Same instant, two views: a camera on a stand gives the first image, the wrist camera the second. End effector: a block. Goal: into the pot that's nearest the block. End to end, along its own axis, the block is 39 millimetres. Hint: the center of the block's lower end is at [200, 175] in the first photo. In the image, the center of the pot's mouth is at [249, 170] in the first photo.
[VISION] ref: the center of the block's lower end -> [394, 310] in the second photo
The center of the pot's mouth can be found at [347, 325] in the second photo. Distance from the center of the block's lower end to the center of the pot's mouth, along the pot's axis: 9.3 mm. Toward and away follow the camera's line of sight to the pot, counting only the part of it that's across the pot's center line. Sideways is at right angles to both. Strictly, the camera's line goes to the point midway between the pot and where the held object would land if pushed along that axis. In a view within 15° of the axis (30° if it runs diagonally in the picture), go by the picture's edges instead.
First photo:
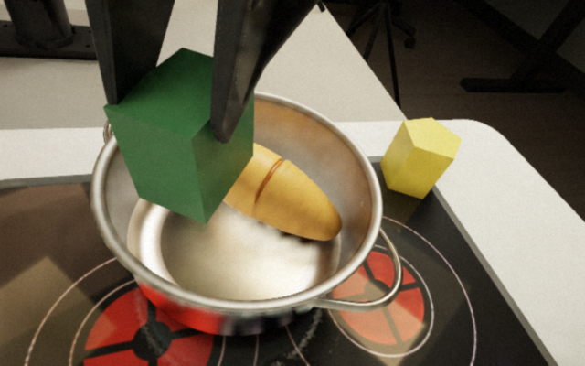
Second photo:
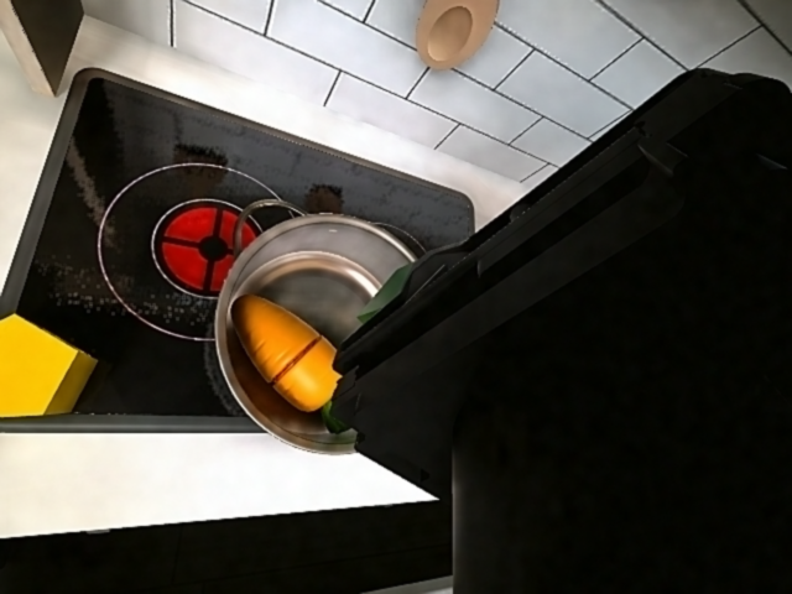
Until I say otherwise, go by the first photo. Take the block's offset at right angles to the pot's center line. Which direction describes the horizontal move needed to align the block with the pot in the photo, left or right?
Right
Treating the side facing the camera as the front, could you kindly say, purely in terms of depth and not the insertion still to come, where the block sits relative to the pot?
In front of it
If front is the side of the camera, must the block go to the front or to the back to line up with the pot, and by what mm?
To the back, 13.1 mm.
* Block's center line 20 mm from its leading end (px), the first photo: [194, 135]
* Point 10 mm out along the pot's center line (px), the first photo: [251, 154]
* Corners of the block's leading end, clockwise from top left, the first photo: [195, 135], [253, 155], [206, 224], [139, 197]
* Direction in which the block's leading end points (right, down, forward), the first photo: [-0.10, 0.65, 0.76]
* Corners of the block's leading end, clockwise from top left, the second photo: [396, 269], [427, 305], [391, 354], [356, 317]
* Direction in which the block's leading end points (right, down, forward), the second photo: [-0.55, 0.20, 0.81]
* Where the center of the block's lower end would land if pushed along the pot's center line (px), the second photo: [386, 314]
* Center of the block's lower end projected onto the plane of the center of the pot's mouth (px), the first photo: [200, 190]
